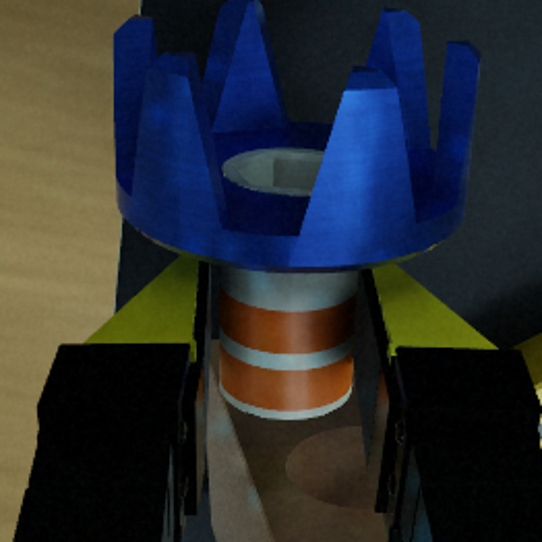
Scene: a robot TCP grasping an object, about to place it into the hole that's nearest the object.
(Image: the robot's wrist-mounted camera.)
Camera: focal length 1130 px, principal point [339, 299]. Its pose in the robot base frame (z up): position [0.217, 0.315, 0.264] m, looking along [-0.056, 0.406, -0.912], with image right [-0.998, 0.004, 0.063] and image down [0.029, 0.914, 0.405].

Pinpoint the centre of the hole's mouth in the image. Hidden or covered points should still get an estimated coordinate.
[361, 464]

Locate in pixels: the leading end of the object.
[285, 386]

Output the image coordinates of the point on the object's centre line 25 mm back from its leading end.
[290, 259]

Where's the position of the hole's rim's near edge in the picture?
[364, 508]

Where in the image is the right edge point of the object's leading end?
[351, 388]

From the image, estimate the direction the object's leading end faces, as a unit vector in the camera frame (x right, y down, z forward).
[-0.05, 0.90, 0.43]

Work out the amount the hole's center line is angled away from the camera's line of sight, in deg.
58

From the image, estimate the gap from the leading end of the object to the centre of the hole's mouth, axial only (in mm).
15.9

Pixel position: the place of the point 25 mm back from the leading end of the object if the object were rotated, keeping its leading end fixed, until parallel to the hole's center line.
[282, 258]

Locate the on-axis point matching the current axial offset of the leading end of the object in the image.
[361, 389]

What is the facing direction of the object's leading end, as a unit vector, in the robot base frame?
[0.05, 1.00, -0.03]

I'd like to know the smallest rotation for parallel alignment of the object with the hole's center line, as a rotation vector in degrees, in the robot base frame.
[1, 0, 3]

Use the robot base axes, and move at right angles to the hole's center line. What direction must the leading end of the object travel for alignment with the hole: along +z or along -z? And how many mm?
2.2 mm +z

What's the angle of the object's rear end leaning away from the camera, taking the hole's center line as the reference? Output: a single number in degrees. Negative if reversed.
-1

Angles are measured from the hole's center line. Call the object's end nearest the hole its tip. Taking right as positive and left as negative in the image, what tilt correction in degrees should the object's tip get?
3°

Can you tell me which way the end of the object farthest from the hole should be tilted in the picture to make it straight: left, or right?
Left
